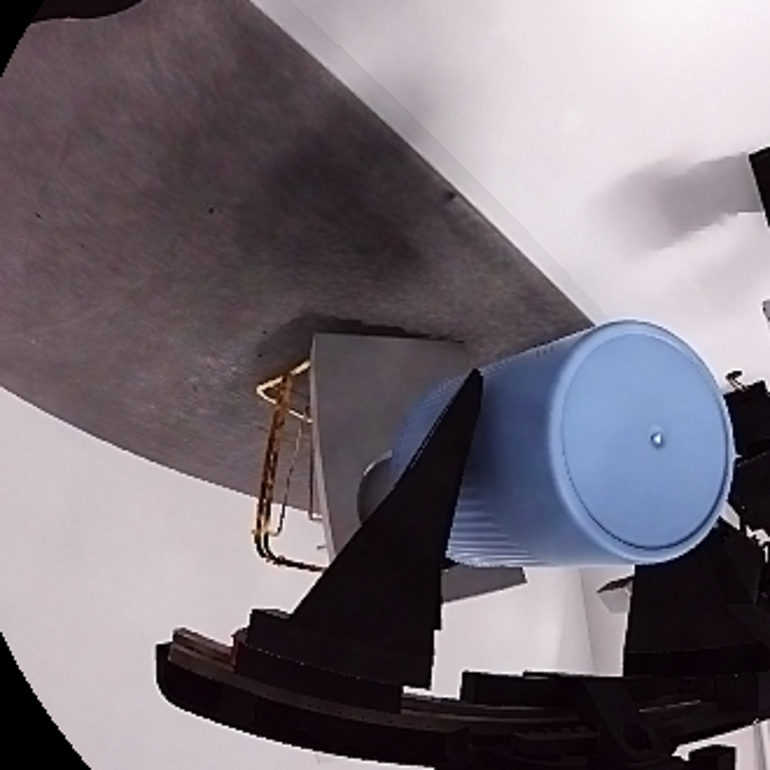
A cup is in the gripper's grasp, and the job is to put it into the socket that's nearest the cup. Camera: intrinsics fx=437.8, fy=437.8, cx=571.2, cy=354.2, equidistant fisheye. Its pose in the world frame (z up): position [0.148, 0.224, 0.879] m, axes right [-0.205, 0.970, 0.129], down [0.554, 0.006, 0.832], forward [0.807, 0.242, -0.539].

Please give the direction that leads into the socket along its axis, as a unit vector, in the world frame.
[0.92, -0.38, 0.00]
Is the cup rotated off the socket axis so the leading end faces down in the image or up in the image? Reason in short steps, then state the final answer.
Leading end at (487, 469)
50 mm back along its center line: (540, 459)
If it were straight, that would be at (547, 423)
The difference has a component of 35.2 px down in the image
At about 2.64 px/mm, that's 35.2 / 2.64 = 13.3 mm
Its back end leans asin(13.3 / 50) = 15° that way, so its leading end points up in the image
Answer: up
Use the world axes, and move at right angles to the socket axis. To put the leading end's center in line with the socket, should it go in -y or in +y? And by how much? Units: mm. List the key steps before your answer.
Move right ≈ 1.4 mm, along [0.38, 0.91, 0.16]
Move down in the image ≈ -8.6 mm, along [-0.06, -0.14, 0.99]
y: 1.4 × 0.91 + -8.6 × -0.14 = 2.5 mm
Answer: 2.5 mm +y
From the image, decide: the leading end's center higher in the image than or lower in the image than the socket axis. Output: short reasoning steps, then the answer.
Leading end at (487, 469), socket at (423, 507)
Gap along the axis ≈ 107.9 mm
Pushed straight in, it lands at (419, 519)
Its miss has a component of 12.6 px down in the image
Scale that way ≈ 1.47 px/mm
Offset = 12.6 / 1.47 = 8.6 mm
Answer: lower
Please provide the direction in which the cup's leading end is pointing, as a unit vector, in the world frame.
[0.92, -0.31, -0.26]
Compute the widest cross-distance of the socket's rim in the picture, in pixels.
134
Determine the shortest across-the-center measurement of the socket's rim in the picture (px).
119
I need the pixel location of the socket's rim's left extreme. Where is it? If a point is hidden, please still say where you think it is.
(358, 489)
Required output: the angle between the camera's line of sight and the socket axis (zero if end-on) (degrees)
21
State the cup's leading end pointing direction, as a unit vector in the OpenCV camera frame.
[-0.52, 0.29, 0.80]
